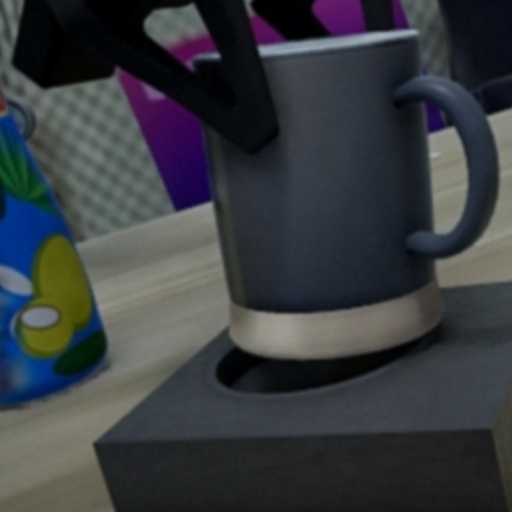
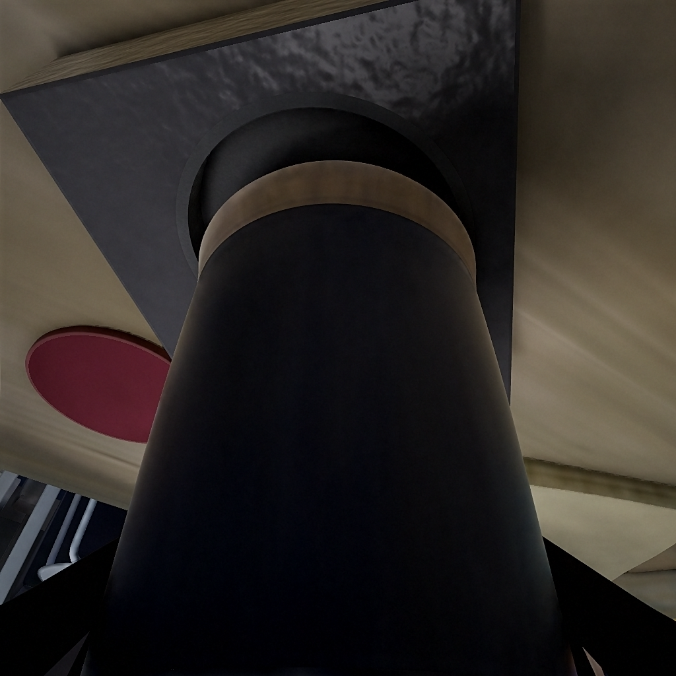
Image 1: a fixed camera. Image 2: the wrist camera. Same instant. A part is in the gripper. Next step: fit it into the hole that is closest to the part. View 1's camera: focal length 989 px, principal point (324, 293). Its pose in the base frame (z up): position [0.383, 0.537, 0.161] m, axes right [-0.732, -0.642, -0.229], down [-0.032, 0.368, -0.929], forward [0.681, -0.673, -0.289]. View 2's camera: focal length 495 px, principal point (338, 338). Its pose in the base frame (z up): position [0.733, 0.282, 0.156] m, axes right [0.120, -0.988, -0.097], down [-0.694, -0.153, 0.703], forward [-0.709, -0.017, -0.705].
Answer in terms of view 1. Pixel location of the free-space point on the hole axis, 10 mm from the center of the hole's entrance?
(314, 322)
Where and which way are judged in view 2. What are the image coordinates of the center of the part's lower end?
(337, 281)
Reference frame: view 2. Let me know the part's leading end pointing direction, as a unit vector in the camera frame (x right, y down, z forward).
[0.02, -0.76, 0.65]
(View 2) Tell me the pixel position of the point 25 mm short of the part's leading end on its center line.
(336, 344)
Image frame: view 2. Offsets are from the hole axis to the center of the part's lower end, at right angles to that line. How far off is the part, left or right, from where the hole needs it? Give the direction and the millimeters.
6 mm right
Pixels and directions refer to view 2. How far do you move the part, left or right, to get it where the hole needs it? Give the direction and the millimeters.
6 mm left
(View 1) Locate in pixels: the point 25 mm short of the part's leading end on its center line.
(329, 262)
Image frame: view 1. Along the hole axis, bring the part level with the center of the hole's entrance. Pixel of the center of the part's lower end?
(340, 341)
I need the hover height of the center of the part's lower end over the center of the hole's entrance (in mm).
7 mm
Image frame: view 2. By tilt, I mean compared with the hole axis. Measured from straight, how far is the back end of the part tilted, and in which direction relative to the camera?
4°, away from the camera
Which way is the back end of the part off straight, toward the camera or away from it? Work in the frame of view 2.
Away from the camera, by 4°.
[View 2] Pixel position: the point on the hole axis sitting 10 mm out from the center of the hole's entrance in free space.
(319, 270)
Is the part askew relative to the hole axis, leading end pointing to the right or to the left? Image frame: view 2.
Left
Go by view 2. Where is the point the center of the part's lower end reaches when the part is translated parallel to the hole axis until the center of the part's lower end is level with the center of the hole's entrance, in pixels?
(339, 268)
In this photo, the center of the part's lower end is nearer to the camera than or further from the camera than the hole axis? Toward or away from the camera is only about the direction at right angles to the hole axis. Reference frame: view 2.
Further
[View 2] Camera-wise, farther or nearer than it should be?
Farther
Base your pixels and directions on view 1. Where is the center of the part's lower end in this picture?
(337, 325)
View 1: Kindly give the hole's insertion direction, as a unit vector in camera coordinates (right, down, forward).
[0.23, 0.93, 0.29]
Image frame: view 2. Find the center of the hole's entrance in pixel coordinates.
(323, 250)
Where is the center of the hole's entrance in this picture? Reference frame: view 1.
(320, 346)
